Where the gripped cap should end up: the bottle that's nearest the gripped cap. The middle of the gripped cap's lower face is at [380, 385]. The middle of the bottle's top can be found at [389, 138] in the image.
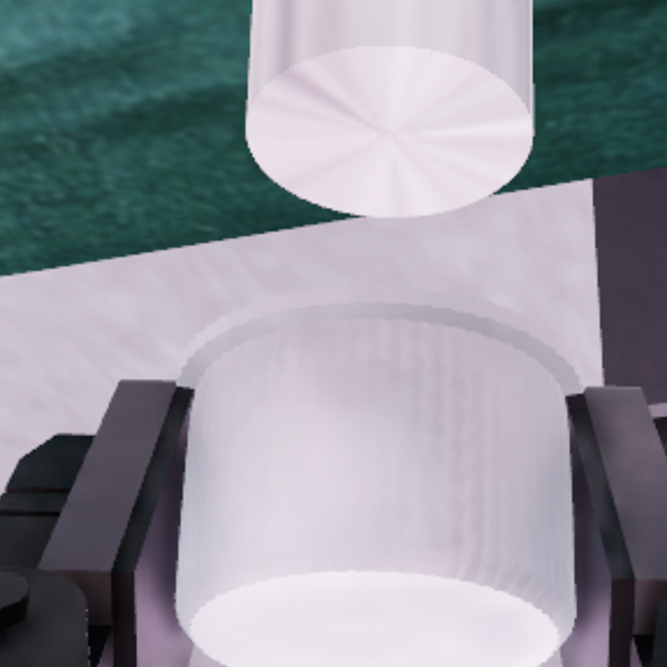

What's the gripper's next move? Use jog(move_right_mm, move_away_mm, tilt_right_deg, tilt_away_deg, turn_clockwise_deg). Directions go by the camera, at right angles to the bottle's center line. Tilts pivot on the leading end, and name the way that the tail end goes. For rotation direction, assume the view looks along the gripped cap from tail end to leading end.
jog(0.3, -4.8, 0, -1, 0)
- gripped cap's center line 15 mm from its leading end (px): [376, 553]
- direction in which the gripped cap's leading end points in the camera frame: [0.03, -0.83, 0.56]
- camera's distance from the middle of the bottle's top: 16.2 cm
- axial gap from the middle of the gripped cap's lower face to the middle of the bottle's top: 23 mm
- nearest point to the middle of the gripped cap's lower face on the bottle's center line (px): [384, 358]
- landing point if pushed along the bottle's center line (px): [385, 168]
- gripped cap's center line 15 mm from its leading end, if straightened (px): [376, 551]
